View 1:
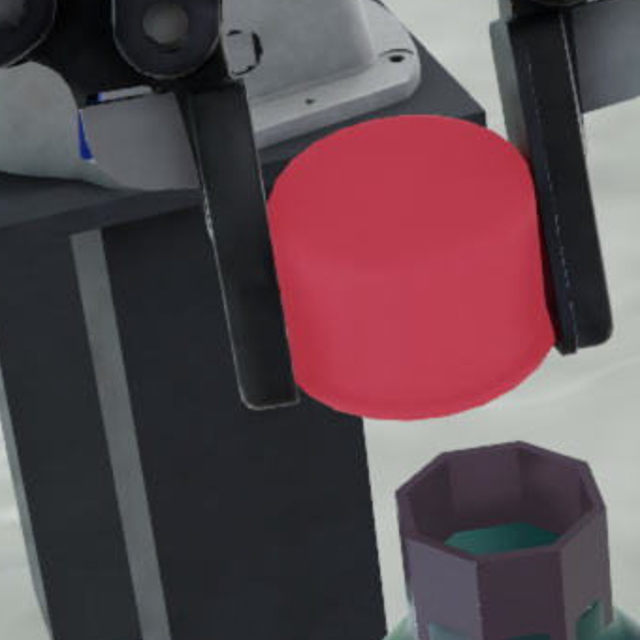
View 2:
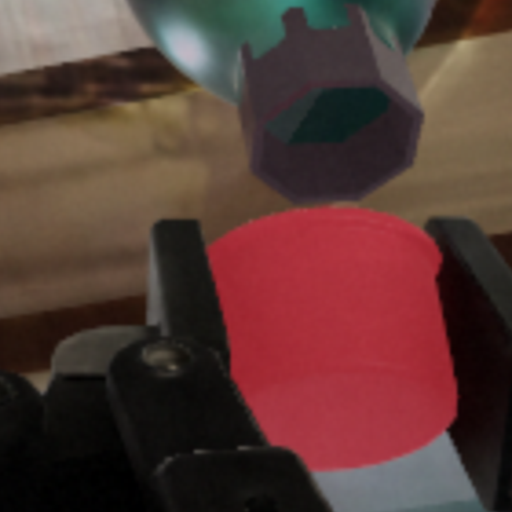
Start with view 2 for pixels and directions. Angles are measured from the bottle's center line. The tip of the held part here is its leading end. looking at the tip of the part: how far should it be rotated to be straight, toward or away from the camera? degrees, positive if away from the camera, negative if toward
+8°
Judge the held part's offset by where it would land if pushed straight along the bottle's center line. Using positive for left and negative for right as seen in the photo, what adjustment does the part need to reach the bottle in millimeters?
-7 mm
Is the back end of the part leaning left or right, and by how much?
Left, 5°
